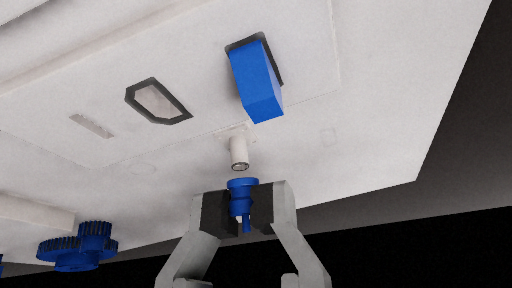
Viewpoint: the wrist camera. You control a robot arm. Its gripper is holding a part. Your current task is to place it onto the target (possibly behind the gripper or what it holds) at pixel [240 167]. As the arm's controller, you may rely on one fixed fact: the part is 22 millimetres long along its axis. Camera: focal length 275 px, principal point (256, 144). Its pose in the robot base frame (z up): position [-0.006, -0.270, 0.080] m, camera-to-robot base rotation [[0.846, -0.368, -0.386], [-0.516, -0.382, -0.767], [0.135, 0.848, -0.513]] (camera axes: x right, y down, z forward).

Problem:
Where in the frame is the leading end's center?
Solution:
(242, 180)
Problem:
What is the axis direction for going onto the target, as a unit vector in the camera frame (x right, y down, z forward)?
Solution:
[-0.14, -0.85, 0.51]
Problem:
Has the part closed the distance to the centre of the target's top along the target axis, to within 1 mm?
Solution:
No
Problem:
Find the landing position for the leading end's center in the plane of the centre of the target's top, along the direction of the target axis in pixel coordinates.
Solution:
(241, 167)
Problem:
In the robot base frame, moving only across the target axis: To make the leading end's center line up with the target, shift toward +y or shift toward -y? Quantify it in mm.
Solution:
+y, 0.1 mm
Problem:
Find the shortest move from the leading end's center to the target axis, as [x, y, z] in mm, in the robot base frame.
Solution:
[-0.3, 0.1, 0.0]
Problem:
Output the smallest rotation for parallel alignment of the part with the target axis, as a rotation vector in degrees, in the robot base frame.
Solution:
[-11, 9, 0]
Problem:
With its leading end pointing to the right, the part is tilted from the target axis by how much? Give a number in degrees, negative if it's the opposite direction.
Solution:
2
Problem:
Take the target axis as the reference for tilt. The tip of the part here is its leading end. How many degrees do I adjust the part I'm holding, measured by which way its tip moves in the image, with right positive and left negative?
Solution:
-2°
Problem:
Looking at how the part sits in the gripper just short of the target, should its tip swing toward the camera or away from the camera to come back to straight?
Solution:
Its tip should swing 14° away from the camera.
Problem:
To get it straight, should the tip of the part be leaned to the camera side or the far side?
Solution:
Lean it 14° to the far side.
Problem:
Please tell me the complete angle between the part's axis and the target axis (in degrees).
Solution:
14 degrees
